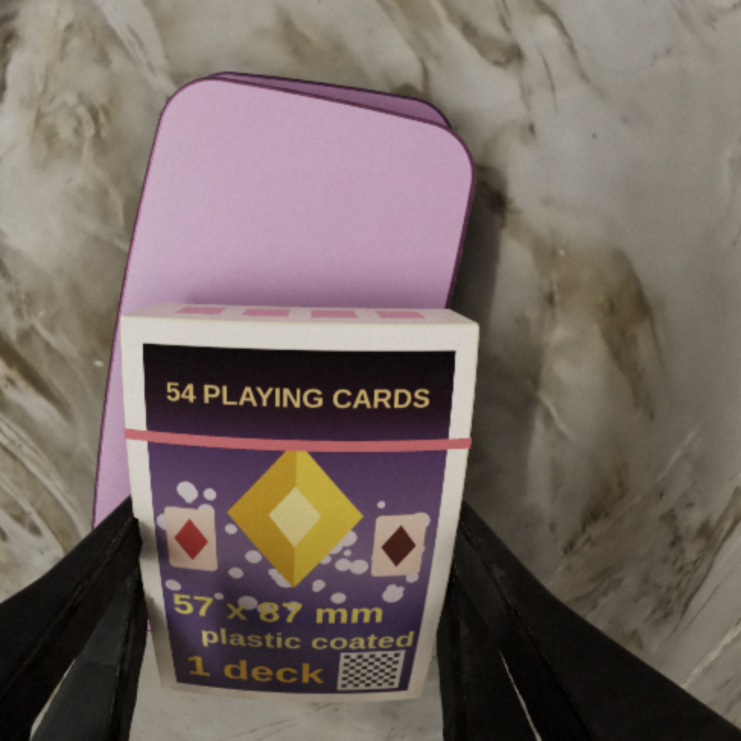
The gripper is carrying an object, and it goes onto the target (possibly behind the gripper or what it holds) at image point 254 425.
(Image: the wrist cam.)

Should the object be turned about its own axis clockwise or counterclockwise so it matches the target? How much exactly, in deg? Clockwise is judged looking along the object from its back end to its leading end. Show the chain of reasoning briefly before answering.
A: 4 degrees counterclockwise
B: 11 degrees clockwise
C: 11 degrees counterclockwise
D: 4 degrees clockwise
Across its leading end, its midline runs from x=162, y=499 to x=433, y=507
Matched to the target, that would run from x=163, y=476 to x=427, y=529
So it's rolled about 11° counterclockwise
Answer: B
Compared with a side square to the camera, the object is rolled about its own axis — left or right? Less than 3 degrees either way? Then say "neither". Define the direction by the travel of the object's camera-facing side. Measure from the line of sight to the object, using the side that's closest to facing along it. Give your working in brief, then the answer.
Across its leading end, its midline runs from x=162, y=499 to x=433, y=507
Square to the camera, that would run from x=162, y=495 to x=432, y=511
So it's rolled about 2° left
Answer: neither
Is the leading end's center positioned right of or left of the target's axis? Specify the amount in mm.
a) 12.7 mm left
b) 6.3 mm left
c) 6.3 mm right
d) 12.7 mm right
d
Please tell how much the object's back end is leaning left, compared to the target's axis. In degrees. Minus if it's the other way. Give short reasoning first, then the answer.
Leading end at x=297, y=509
10 mm back along its center line: x=295, y=533
If it were straight, that would be at x=295, y=532
The difference has a component of 0.6 px right
At about 4.98 px/mm, that's 0.6 / 4.98 = 0.1 mm
Its back end leans asin(0.1 / 10) = 1° that way, so its leading end points left
Answer: -1
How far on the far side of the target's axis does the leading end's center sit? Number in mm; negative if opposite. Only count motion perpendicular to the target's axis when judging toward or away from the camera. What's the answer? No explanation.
15.9
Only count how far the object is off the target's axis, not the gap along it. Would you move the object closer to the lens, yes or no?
Yes
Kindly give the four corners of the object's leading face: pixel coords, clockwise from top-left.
x=153, y=302, x=450, y=308, x=410, y=645, x=178, y=638
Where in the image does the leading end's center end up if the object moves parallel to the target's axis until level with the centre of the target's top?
x=298, y=497
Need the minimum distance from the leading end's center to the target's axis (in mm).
20.4
